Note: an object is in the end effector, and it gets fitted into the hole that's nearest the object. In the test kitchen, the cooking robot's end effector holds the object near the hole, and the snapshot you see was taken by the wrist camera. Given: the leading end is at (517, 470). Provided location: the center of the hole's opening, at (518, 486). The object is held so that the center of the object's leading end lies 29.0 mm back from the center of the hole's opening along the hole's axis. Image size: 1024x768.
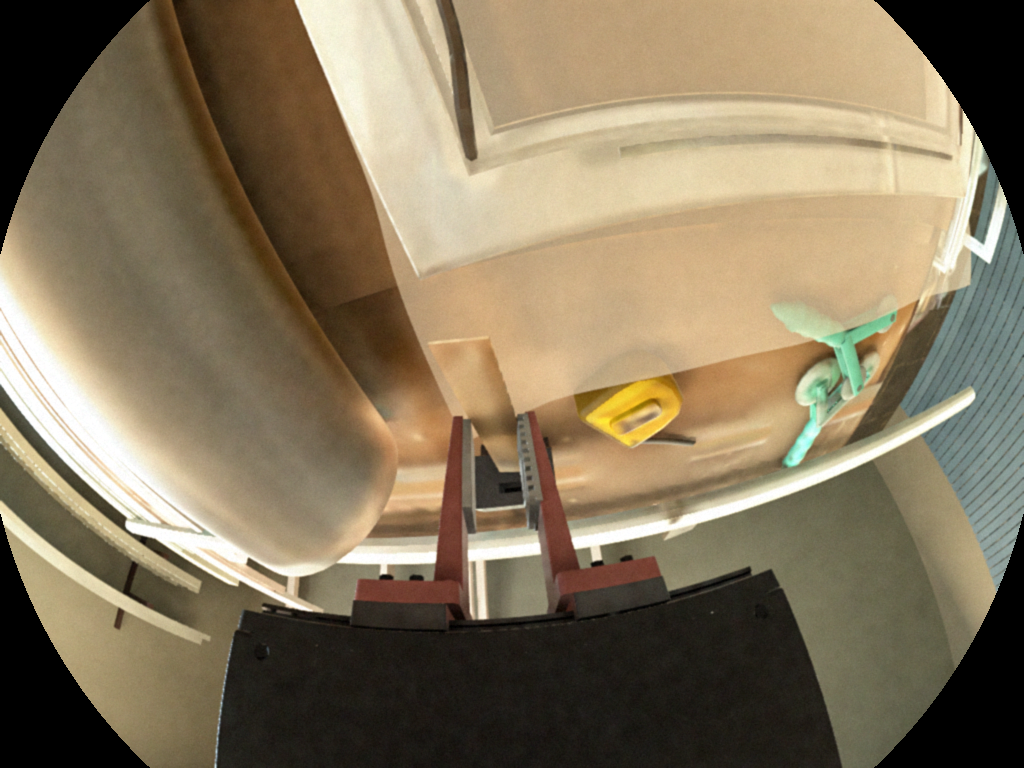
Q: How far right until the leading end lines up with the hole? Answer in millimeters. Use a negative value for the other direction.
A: -1.6
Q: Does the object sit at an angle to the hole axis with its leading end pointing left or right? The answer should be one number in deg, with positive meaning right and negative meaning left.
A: 4
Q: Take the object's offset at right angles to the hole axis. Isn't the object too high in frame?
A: Yes
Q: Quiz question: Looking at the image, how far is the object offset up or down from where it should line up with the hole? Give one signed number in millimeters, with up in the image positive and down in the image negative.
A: +5.2 mm
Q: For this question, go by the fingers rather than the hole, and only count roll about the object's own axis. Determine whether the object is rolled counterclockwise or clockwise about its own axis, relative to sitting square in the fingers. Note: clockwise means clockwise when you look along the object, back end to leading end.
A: Clockwise
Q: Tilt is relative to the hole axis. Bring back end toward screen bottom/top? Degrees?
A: Toward screen bottom, 12°
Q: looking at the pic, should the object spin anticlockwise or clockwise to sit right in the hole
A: anticlockwise
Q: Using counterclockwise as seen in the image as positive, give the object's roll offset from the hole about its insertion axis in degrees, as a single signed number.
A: -7
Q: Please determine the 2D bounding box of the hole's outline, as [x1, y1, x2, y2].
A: [498, 478, 538, 493]
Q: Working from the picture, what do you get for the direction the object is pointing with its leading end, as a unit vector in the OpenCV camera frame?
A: [0.17, 0.55, 0.82]
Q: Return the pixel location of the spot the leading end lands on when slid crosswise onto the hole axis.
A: (513, 480)
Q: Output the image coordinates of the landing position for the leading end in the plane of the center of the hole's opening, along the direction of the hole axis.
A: (520, 477)
